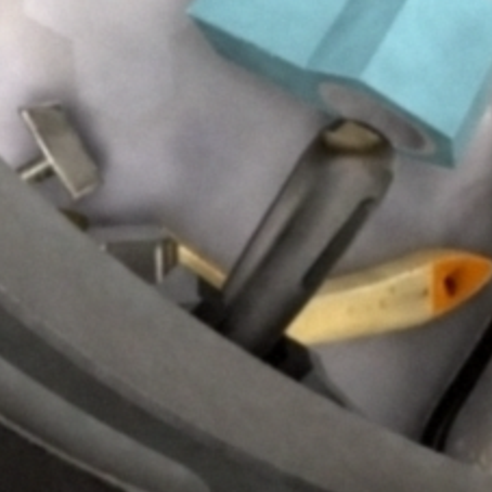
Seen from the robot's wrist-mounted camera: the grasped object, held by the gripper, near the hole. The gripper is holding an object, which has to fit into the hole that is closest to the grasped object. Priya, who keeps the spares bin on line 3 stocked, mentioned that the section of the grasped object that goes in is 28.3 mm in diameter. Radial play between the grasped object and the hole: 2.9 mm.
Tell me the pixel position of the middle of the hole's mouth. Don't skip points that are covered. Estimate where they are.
(375, 120)
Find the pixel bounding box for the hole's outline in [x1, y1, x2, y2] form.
[326, 88, 426, 149]
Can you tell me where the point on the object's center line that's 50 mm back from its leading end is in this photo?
(283, 265)
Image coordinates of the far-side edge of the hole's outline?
(368, 132)
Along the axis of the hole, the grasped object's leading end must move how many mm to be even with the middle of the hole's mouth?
1.2 mm
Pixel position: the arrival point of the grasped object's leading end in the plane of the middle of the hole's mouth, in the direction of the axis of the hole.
(374, 124)
